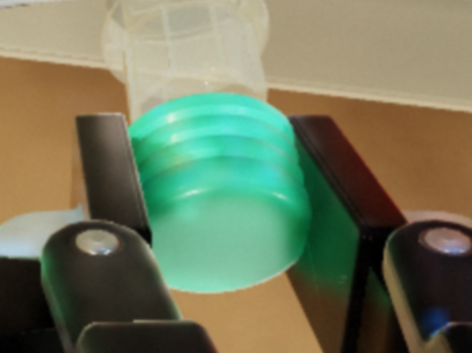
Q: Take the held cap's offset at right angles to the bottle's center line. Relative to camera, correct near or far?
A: Near
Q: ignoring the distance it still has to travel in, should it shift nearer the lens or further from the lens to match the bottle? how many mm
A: nearer the lens, 3.4 mm
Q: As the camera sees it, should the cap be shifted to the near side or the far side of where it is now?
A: the near side
